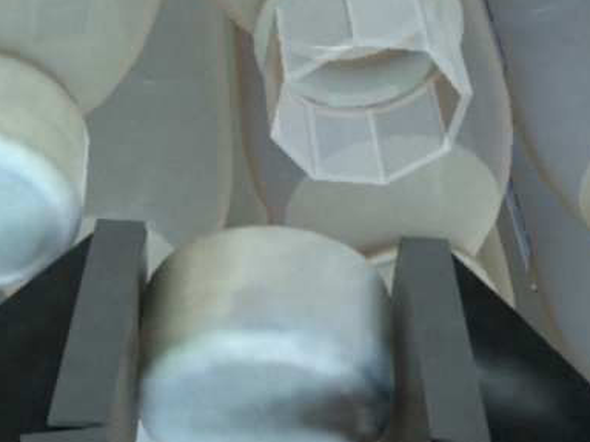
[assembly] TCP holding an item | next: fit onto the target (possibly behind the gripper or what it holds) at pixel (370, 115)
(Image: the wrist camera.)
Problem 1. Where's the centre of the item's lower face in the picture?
[267, 305]

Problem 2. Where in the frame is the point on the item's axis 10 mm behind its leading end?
[265, 367]

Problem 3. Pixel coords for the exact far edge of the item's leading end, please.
[282, 375]

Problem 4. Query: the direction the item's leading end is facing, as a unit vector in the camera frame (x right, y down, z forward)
[0.01, -0.76, 0.65]

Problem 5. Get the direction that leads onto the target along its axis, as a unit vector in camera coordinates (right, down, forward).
[-0.08, -0.75, 0.65]

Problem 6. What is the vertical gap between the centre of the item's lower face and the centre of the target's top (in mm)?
17.7

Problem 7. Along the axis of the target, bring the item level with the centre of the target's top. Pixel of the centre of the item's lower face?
[258, 207]

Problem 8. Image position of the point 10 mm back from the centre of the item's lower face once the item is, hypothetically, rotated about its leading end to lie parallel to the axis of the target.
[273, 367]

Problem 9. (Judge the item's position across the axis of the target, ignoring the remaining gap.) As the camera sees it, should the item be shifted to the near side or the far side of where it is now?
the near side

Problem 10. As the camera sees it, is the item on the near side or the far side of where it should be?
the far side

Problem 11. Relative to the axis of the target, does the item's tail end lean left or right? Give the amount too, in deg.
6 deg left
